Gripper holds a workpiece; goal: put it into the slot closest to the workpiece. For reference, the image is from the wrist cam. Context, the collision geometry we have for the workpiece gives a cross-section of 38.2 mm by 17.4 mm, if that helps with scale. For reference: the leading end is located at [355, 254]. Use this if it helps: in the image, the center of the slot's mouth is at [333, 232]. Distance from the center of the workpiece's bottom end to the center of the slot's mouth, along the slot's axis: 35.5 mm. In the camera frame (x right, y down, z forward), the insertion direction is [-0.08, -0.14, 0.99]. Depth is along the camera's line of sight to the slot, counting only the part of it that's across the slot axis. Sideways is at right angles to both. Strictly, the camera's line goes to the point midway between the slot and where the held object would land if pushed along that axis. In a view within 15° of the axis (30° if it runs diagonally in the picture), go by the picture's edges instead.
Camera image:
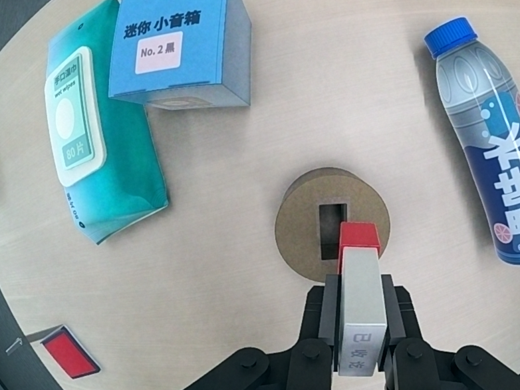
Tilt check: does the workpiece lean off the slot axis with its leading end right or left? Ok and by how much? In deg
11° right
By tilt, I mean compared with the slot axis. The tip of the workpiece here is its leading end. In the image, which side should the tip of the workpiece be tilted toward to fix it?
Left
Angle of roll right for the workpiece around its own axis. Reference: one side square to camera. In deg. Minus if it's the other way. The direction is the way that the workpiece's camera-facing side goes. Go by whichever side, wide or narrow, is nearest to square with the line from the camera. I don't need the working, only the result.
8
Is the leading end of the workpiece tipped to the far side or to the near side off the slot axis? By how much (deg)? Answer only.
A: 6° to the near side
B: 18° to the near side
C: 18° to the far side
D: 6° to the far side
A
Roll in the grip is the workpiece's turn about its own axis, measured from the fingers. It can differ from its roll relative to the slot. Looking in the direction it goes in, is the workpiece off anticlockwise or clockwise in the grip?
clockwise
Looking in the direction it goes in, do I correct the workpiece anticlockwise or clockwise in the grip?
anticlockwise
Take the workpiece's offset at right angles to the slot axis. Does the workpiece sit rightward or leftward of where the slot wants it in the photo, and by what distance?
Rightward, 7.4 mm
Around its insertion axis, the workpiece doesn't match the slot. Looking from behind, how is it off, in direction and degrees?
Clockwise by 4°
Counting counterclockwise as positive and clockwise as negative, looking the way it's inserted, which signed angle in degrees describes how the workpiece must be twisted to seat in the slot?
4°
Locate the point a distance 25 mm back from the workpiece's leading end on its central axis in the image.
[357, 283]
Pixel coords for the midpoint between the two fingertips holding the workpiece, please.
[357, 300]
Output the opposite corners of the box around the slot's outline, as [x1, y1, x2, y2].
[318, 203, 347, 260]
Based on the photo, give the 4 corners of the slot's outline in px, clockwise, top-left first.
[318, 204], [347, 203], [347, 258], [321, 260]
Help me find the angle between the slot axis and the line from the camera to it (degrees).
21
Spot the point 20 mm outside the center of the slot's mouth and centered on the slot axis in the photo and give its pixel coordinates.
[337, 244]
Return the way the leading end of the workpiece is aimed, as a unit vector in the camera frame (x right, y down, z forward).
[0.06, -0.30, 0.95]
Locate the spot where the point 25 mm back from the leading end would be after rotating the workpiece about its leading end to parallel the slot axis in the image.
[365, 276]
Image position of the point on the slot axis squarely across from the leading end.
[340, 255]
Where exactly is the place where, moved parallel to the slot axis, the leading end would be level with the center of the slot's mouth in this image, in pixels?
[345, 232]
